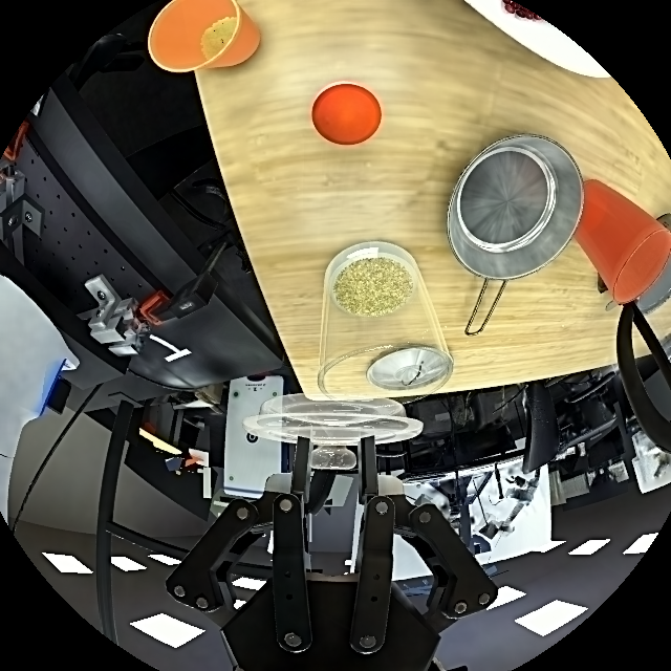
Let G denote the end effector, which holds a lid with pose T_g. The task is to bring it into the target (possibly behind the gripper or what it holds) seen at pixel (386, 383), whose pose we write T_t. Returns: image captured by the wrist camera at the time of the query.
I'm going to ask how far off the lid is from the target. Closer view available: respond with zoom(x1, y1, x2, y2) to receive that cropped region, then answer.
zoom(130, 180, 500, 550)
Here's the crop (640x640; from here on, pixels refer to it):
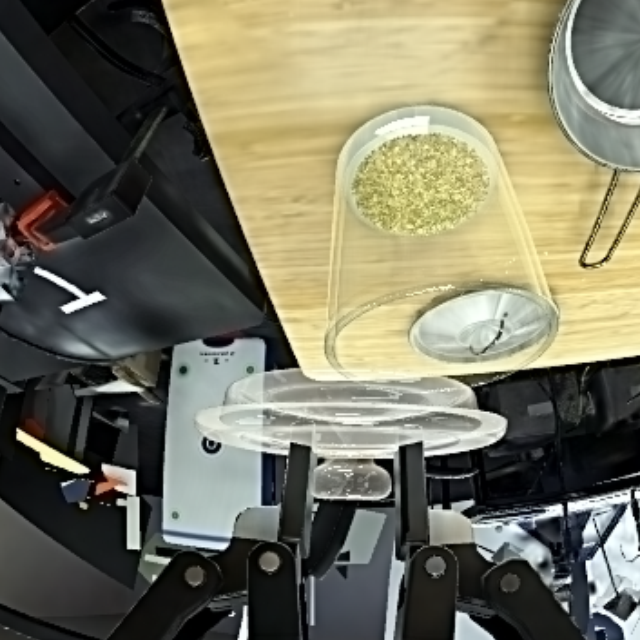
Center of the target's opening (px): (443, 351)
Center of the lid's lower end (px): (350, 398)
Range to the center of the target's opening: 16.6 cm
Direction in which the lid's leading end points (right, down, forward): [0.02, -0.88, 0.48]
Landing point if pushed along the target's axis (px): (350, 334)
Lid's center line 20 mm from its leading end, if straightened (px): (351, 461)
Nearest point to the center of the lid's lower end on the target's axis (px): (449, 410)
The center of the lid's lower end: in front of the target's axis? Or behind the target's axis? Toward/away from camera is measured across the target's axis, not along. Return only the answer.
In front
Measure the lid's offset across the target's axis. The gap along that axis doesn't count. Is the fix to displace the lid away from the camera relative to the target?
Yes
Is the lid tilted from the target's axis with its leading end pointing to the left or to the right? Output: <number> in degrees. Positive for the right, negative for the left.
+2
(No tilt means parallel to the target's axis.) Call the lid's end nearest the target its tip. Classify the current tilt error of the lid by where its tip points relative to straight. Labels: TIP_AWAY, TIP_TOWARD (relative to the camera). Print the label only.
TIP_TOWARD
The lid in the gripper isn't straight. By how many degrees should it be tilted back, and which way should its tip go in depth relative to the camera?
8°, tip away from the camera
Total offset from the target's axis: 37 mm
